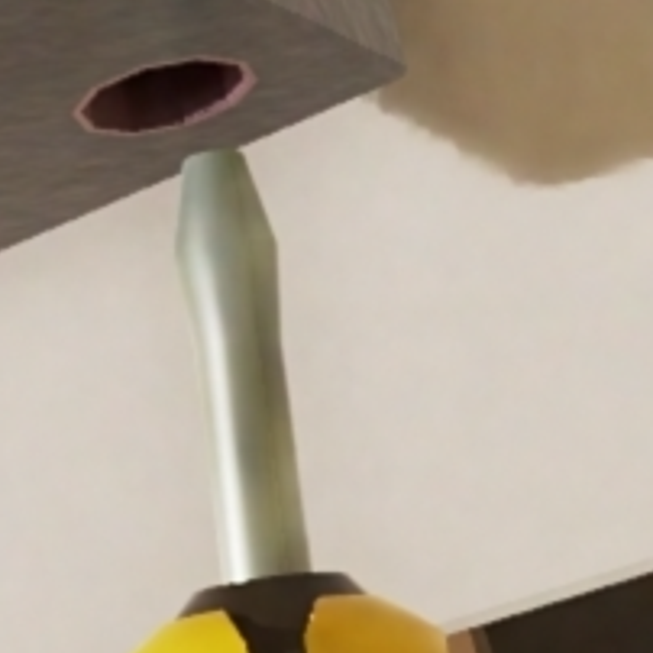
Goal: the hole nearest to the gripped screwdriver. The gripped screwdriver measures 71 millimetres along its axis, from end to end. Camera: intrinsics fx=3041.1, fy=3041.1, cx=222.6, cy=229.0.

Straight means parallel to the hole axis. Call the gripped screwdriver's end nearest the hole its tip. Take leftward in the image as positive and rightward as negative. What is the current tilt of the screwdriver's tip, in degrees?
-6°
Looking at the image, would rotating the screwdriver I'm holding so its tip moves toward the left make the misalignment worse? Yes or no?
No
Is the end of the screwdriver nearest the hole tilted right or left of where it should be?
right
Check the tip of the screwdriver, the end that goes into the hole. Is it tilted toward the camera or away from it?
Toward the camera
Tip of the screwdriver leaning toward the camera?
Yes
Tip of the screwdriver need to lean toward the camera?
No
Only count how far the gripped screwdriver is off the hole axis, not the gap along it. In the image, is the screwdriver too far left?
No
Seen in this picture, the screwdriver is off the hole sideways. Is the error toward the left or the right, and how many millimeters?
Toward the right, 1.7 mm
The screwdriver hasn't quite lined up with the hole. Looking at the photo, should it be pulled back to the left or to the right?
It should be pulled back to the left.
